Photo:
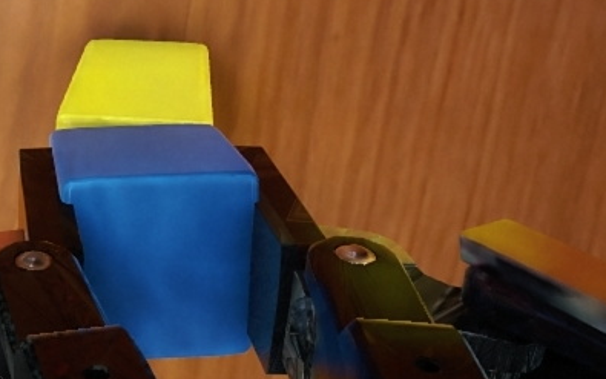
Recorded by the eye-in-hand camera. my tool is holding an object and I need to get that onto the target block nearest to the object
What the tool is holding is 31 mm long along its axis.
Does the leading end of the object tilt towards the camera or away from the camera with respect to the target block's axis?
Away

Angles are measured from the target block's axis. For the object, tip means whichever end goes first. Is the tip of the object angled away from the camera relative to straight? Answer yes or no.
yes

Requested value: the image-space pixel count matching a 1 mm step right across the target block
5.4

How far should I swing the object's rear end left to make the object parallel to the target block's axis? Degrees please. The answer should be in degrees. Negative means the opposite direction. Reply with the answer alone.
11

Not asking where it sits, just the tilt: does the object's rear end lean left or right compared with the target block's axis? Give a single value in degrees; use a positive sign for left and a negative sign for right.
-11

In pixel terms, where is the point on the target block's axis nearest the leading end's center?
[129, 205]

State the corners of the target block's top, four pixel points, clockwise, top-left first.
[54, 114], [214, 122], [205, 268], [53, 257]

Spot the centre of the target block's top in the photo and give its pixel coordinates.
[131, 192]

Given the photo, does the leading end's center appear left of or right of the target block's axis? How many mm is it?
Right, 0.2 mm

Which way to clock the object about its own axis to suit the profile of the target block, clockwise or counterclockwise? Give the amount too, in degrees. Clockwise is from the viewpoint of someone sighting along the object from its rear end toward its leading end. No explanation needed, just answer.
Clockwise, 1°

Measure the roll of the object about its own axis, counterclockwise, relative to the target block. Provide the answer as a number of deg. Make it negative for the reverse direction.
1

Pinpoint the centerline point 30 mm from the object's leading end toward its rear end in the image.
[158, 270]

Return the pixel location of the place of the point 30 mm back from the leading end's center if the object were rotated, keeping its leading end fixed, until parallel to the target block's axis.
[118, 281]

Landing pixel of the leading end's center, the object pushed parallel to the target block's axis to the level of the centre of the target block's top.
[132, 190]

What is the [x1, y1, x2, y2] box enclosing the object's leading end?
[46, 120, 214, 284]

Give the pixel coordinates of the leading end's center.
[130, 203]
